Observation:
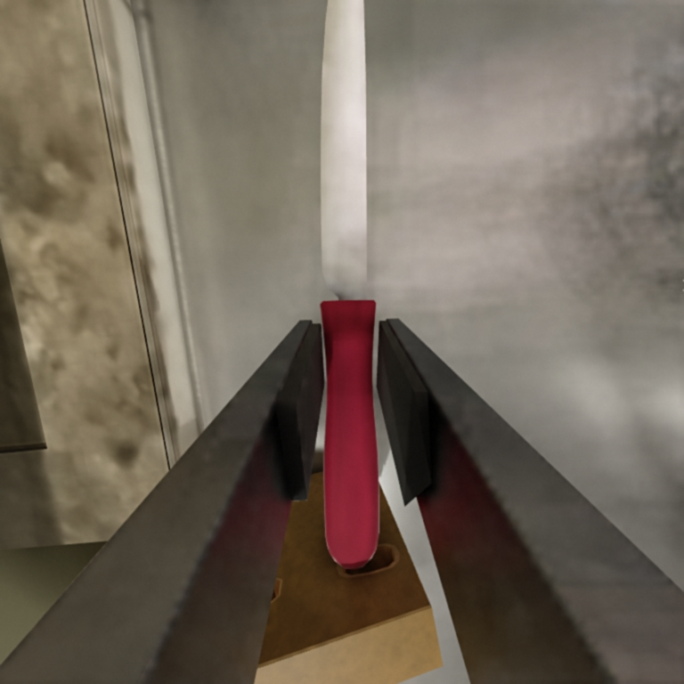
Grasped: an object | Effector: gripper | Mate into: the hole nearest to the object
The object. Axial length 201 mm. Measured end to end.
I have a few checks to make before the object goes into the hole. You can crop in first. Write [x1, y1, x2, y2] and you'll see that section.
[190, 330, 510, 650]
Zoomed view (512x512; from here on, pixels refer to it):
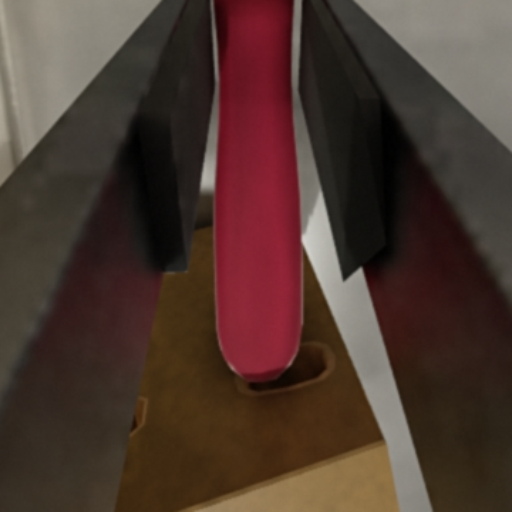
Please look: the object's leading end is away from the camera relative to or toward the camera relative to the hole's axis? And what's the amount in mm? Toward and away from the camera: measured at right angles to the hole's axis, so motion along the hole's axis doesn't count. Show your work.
Leading end at (260, 372), hole at (284, 367)
Gap along the axis ≈ 4.0 mm
Pushed straight in, it lands at (263, 387)
Its miss has a component of 12.6 px toward the camera
Scale that way ≈ 4.26 px/mm
Offset = 12.6 / 4.26 = 3.0 mm
Final answer: toward, 3.0 mm
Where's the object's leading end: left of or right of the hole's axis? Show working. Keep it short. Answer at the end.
Leading end at (260, 372), hole at (284, 367)
Gap along the axis ≈ 4.0 mm
Pushed straight in, it lands at (263, 387)
Its miss has a component of 25.0 px left
Scale that way ≈ 4.09 px/mm
Offset = 25.0 / 4.09 = 6.1 mm
Final answer: left
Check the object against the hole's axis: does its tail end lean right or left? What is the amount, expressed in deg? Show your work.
Leading end at (260, 372)
50 mm back along its center line: (258, 182)
If it were straight, that would be at (218, 176)
The difference has a component of 37.5 px right
At about 4.44 px/mm, that's 37.5 / 4.44 = 8.4 mm
Its tail end leans asin(8.4 / 50) = 10° that way, so its leading end points left
Final answer: right, 10°
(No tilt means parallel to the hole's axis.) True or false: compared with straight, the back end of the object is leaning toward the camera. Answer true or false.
true
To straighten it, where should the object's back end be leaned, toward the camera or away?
It should be leaned away from the camera.
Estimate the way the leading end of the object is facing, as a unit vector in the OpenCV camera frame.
[0.02, 0.99, 0.15]
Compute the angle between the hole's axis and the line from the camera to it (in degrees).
42°
